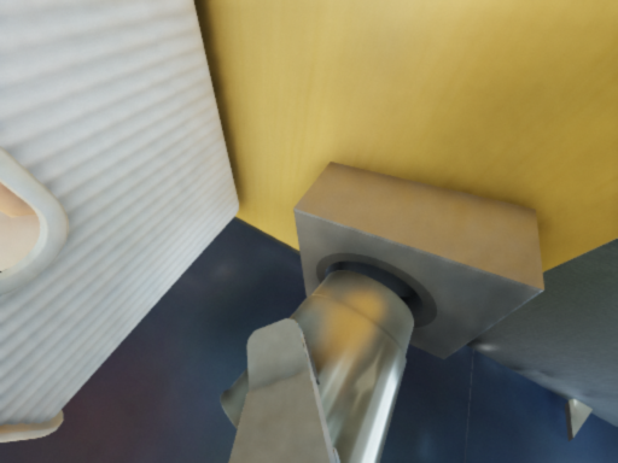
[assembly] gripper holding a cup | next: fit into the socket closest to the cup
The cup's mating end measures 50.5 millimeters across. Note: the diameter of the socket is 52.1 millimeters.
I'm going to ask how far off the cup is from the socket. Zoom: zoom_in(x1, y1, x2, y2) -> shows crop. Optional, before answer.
zoom_in(230, 190, 490, 450)
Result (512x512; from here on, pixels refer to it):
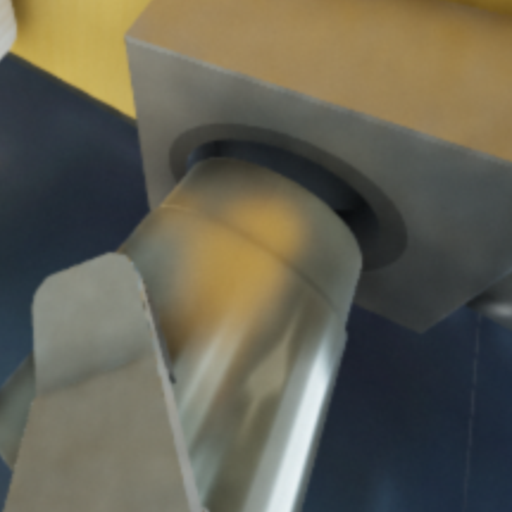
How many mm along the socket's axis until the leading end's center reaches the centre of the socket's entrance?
3.5 mm
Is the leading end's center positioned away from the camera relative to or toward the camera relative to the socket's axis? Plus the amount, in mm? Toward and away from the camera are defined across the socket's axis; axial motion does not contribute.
0.1 mm toward
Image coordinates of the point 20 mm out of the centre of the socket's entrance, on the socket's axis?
(248, 272)
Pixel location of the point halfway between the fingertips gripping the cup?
(145, 345)
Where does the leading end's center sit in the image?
(270, 215)
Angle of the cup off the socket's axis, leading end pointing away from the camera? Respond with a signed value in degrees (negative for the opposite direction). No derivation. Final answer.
-2
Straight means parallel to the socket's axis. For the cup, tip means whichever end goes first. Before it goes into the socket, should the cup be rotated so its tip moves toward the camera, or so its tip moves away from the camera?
It should be rotated so its tip moves away from the camera.
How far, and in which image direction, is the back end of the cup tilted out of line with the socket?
6° to the left
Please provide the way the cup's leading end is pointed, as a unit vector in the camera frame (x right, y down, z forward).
[0.56, -0.67, 0.49]
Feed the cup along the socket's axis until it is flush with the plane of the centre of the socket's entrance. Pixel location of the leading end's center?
(275, 203)
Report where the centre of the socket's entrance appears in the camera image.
(274, 204)
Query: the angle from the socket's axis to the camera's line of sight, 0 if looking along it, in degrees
62
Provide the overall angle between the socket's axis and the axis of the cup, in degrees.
7
